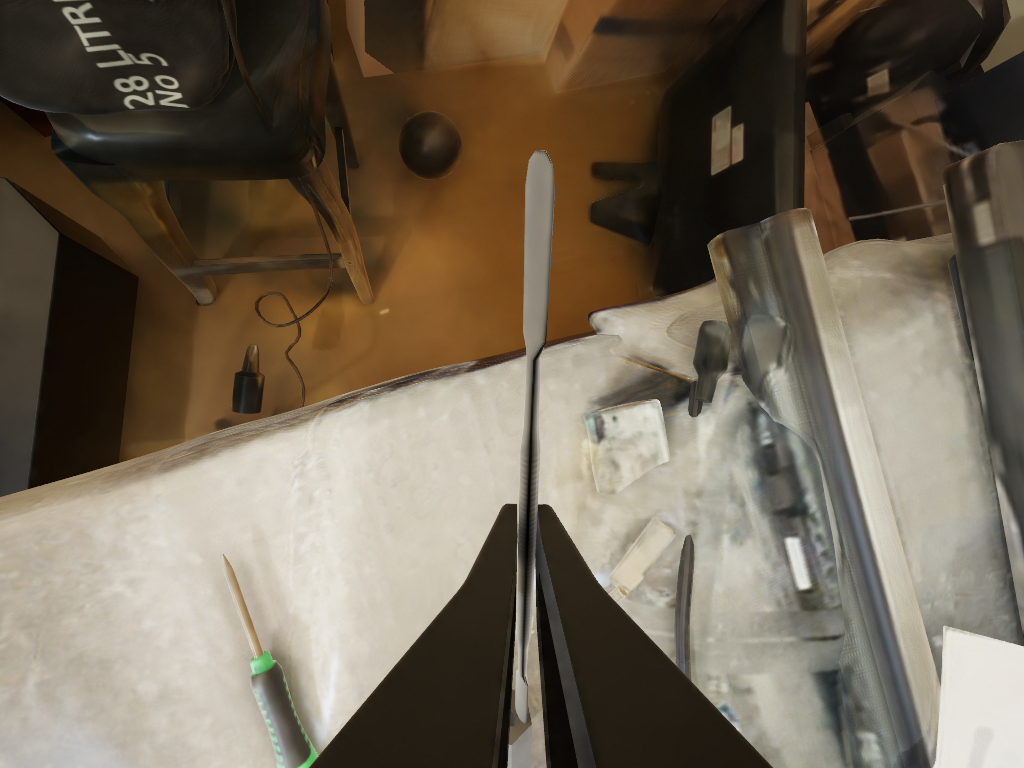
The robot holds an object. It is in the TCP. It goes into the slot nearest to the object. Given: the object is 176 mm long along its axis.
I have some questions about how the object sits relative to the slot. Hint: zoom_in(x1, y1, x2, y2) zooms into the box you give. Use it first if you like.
zoom_in(490, 660, 590, 760)
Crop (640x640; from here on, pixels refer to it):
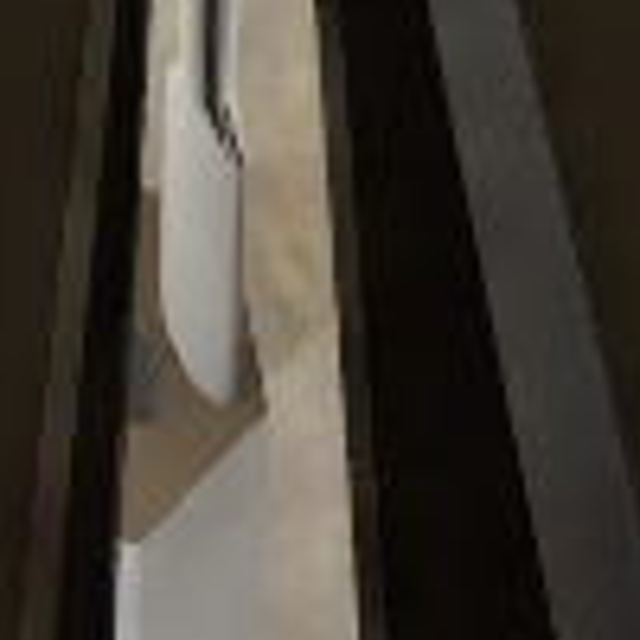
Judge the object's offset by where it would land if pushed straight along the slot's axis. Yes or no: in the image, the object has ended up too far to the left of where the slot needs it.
No
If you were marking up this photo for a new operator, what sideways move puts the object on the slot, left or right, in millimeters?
Left, 4.9 mm
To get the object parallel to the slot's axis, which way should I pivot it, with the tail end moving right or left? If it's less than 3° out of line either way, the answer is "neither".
neither
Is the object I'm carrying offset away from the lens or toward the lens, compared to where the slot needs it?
It's offset toward the lens.
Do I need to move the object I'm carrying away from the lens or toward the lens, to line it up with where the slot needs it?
I need to move it away from the lens.
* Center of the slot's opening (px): (106, 345)
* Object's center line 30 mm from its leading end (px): (205, 103)
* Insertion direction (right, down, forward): [0.00, 0.84, 0.54]
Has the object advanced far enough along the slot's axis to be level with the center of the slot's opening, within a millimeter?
Yes
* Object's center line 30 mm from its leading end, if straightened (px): (199, 101)
